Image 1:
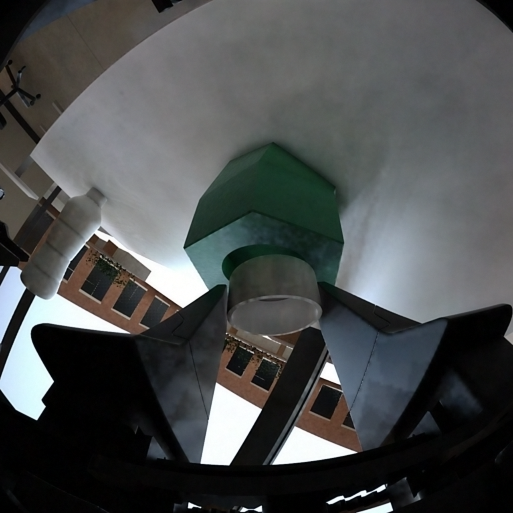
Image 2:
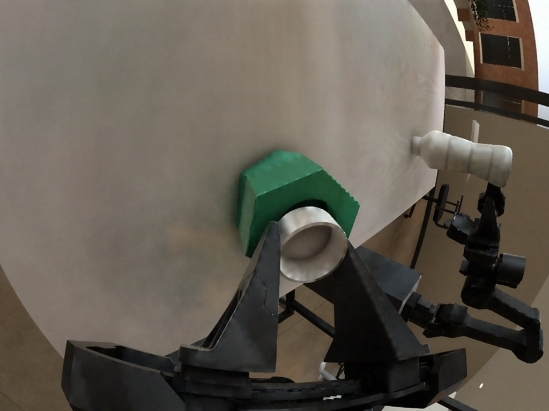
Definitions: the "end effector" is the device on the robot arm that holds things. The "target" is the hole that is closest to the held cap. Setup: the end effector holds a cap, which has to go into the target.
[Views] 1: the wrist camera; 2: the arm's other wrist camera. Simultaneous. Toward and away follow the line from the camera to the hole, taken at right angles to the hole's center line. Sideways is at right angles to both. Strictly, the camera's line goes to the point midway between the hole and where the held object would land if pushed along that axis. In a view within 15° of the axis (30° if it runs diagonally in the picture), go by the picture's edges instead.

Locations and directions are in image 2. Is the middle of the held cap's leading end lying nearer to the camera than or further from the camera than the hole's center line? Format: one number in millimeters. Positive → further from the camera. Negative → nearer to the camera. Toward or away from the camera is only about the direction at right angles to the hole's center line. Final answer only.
-1.9
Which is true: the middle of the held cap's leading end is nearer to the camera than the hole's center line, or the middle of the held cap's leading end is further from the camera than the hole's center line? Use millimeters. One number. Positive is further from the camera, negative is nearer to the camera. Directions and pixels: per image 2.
-1.9
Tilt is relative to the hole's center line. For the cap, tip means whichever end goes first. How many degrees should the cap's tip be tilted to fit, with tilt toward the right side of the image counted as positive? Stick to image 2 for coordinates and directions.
-5°
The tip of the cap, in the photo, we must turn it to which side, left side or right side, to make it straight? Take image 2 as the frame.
left
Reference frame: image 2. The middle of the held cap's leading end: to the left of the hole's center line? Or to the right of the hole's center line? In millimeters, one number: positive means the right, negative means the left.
-3.0
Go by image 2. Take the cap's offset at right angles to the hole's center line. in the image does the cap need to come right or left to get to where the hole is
right
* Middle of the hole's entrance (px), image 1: x=265, y=272
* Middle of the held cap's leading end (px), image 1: x=272, y=279
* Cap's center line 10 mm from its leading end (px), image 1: x=273, y=298
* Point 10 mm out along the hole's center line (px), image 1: x=264, y=291
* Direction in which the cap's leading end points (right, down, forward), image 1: [-0.01, -0.78, 0.62]
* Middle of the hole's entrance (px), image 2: x=305, y=230
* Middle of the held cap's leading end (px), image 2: x=302, y=234
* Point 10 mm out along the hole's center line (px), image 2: x=312, y=239
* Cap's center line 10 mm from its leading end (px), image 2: x=307, y=244
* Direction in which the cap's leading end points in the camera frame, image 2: [-0.16, -0.43, 0.89]
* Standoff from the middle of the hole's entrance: 3.9 mm
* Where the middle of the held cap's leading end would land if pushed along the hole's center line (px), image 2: x=300, y=231
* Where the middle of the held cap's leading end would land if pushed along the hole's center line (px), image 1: x=272, y=271
